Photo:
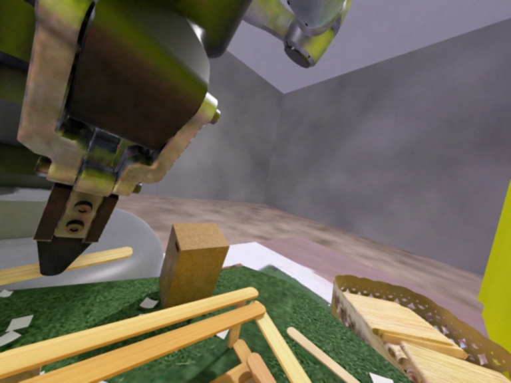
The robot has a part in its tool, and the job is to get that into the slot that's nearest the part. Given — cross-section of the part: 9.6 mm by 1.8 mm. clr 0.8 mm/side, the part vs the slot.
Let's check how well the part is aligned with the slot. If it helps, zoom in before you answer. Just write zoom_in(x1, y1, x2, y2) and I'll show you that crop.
zoom_in(40, 190, 210, 360)
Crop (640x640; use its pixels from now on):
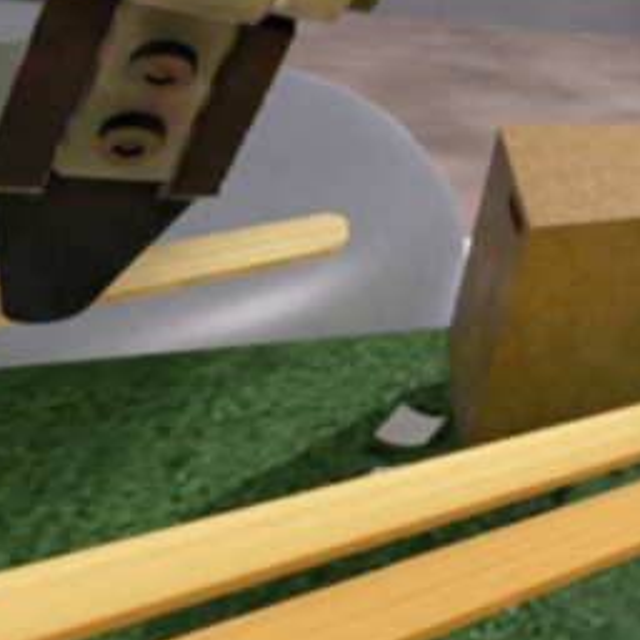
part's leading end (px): (347, 230)
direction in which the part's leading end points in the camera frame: [0.84, -0.05, 0.54]
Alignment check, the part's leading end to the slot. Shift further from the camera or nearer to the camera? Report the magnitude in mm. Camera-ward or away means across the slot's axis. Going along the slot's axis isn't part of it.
2 mm nearer
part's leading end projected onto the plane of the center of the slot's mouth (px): (511, 217)
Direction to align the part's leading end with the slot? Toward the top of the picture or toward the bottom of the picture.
up
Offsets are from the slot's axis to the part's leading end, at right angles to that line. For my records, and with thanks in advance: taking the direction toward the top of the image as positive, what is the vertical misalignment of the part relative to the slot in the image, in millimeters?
-1 mm
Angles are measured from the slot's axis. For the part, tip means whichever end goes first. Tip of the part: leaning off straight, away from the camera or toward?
Toward
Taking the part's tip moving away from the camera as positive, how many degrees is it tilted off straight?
-8°
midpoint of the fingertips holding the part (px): (42, 302)
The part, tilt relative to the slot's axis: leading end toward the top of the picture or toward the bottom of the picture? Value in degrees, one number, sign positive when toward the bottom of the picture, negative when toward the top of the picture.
-8
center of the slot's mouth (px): (514, 212)
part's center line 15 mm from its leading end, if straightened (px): (232, 240)
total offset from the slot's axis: 2 mm
